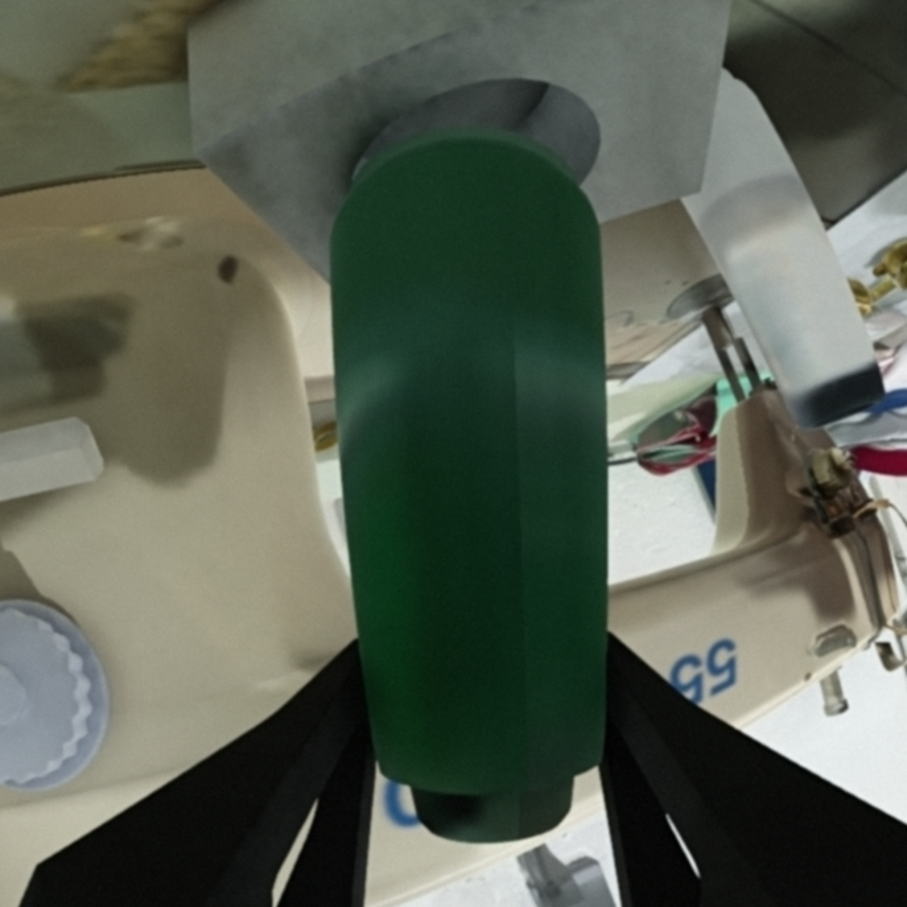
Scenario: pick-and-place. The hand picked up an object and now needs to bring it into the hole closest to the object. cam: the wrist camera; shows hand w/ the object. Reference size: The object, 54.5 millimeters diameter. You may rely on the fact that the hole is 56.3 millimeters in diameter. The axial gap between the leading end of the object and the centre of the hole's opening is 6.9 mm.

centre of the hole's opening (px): (479, 175)
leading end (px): (463, 204)
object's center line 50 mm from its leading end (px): (472, 429)
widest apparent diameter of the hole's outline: 261 px
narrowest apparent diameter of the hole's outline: 155 px
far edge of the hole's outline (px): (501, 237)
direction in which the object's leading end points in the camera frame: [-0.06, -0.98, 0.18]
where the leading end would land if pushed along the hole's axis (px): (454, 181)

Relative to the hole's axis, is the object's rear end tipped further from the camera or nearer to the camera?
nearer

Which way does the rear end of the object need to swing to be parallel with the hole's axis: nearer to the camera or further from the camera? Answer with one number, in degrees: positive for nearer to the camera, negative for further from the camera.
-3.5

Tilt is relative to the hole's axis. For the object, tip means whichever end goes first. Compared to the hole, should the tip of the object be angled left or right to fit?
Left.

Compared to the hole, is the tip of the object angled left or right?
Right.

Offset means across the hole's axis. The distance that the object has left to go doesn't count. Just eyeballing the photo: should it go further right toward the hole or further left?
It should go further right.

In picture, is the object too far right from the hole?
No
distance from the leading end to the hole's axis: 0.5 cm
